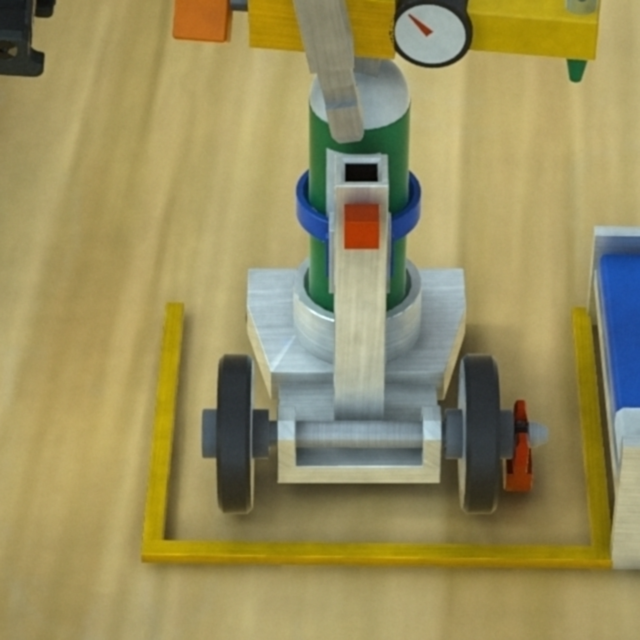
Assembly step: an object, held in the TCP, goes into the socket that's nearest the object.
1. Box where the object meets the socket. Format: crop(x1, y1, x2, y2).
crop(280, 50, 450, 220)
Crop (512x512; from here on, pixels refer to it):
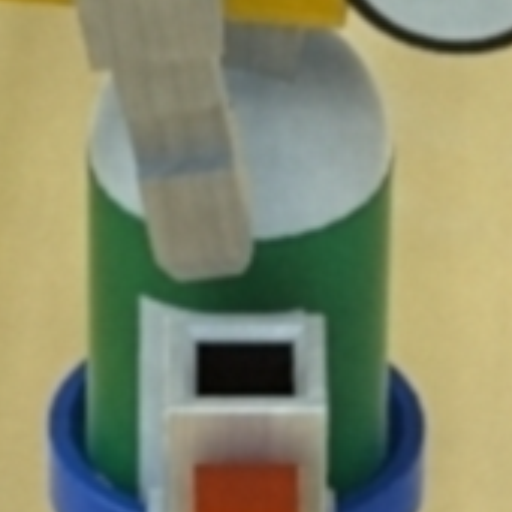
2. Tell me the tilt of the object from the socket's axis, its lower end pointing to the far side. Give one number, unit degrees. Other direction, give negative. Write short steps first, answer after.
If it were straight, the object would be seen about 54° from end-on
It's seen about 46° from end-on
Its rear end leans 54 - 46 = 8° to the near side, so its lower end points to the far side
Answer: 8
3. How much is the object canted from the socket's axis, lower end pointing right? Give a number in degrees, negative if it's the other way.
10
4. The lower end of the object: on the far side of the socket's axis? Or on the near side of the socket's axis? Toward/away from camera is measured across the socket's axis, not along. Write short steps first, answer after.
Lower end at (210, 255), socket at (245, 361)
Gap along the axis ≈ 11.3 mm
Pushed straight in, it lands at (209, 352)
Its miss has a component of 8.2 px to the far side
Scale that way ≈ 6.44 px/mm
Offset = 8.2 / 6.44 = 1.3 mm
Answer: far side
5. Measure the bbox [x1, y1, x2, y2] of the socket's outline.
[190, 328, 301, 394]
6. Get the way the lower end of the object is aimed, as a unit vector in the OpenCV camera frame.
[0.17, 0.64, 0.75]
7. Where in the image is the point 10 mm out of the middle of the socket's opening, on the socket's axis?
(246, 274)
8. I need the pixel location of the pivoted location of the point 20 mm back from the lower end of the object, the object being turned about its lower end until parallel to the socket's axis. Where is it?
(211, 77)
